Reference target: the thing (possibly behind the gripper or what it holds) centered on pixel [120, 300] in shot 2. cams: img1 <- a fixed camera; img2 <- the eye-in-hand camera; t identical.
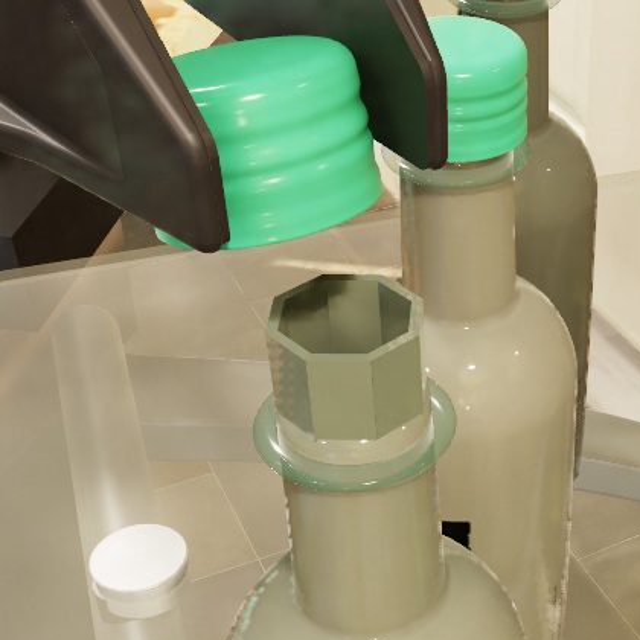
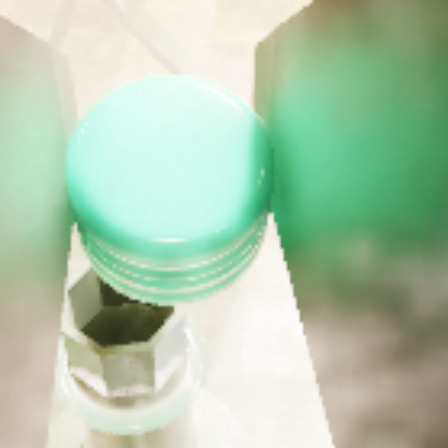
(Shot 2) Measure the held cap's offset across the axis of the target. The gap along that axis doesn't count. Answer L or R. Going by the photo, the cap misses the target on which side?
R
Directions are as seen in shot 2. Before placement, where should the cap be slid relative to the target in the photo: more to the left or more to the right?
It should be slid more to the left.
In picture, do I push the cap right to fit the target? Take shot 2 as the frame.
No
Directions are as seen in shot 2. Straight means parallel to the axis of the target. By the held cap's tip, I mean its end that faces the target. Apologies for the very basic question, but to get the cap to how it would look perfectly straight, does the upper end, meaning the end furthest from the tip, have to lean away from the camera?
Yes
